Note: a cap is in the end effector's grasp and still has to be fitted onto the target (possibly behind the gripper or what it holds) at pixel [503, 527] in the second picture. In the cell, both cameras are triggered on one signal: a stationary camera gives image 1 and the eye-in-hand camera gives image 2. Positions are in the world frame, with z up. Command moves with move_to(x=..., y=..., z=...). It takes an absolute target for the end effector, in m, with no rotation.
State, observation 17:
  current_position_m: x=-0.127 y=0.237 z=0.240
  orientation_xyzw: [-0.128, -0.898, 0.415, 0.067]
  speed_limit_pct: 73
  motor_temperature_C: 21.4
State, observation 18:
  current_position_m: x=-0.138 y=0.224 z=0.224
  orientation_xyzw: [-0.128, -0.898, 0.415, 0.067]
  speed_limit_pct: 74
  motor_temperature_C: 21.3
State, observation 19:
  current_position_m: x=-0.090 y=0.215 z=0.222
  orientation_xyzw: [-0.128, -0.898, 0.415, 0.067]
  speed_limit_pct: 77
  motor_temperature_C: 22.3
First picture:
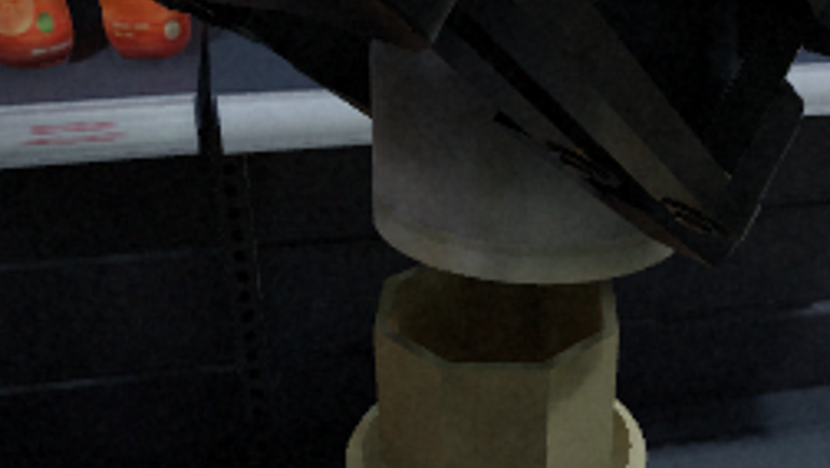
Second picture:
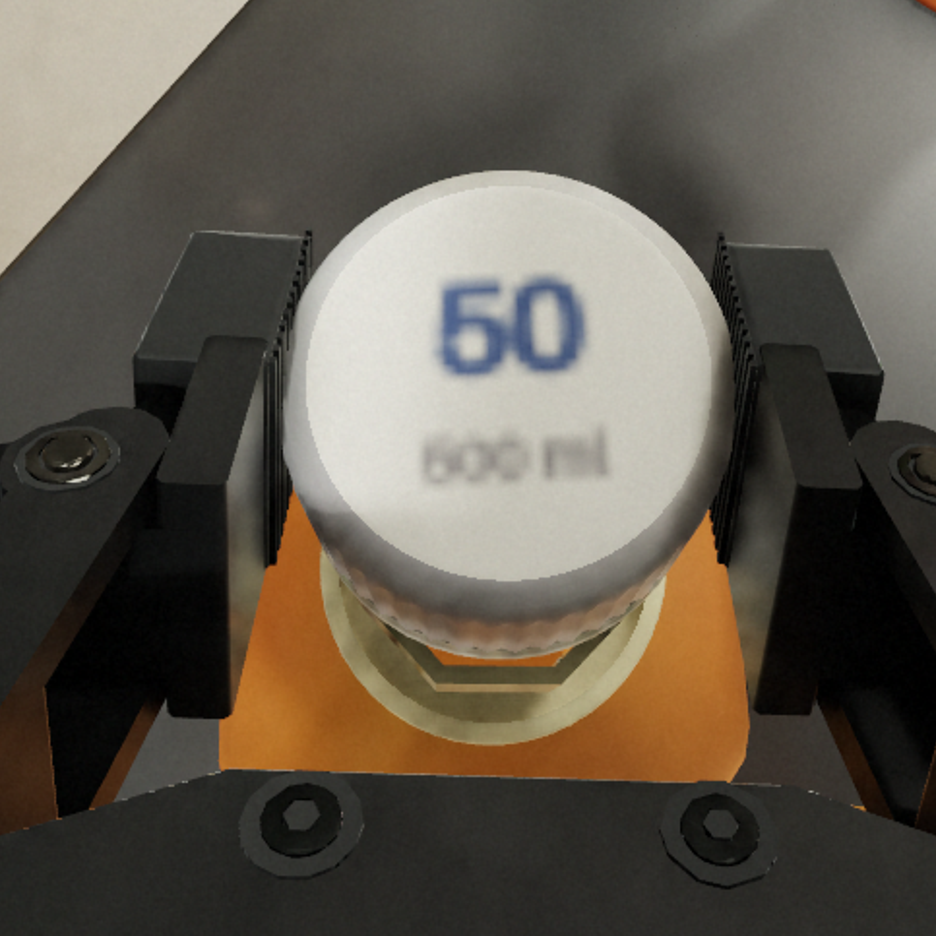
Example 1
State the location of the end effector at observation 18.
x=-0.138 y=0.224 z=0.224
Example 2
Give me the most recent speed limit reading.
77%
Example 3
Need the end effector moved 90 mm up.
move_to(x=-0.090, y=0.215, z=0.312)
